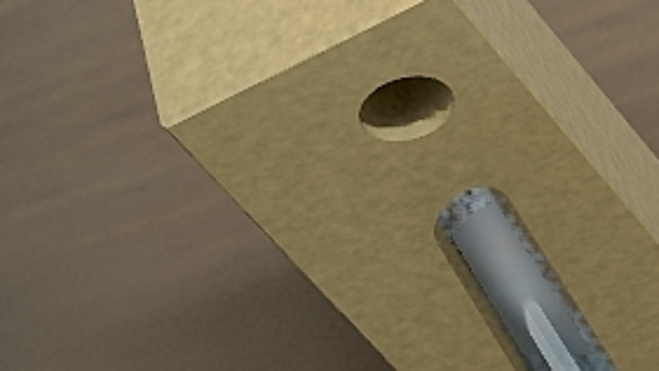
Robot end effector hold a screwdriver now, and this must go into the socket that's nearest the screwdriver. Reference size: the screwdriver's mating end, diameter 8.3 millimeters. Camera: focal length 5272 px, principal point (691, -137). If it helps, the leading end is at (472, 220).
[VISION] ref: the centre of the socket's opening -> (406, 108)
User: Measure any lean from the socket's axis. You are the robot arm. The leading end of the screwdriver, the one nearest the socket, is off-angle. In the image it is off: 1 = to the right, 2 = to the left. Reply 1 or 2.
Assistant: 2
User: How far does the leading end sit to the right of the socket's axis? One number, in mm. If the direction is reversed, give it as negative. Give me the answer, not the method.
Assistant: 3
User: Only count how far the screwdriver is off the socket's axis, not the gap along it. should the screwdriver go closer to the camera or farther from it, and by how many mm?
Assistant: farther from the camera, 2 mm
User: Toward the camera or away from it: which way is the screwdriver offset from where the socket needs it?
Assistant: Toward
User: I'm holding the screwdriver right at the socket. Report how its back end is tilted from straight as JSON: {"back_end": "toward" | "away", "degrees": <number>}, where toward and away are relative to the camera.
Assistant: {"back_end": "toward", "degrees": 8}
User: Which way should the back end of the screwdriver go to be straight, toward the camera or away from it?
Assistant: Away from the camera, by 8°.
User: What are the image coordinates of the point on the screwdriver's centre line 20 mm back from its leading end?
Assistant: (552, 347)
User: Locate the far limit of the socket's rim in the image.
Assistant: (414, 138)
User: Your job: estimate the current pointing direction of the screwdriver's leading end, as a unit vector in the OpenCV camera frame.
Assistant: [-0.41, -0.56, 0.72]
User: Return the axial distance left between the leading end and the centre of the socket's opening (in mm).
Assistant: 17 mm
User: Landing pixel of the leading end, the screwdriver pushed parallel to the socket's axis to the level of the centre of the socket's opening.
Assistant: (437, 89)
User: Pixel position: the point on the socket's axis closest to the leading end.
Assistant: (441, 239)
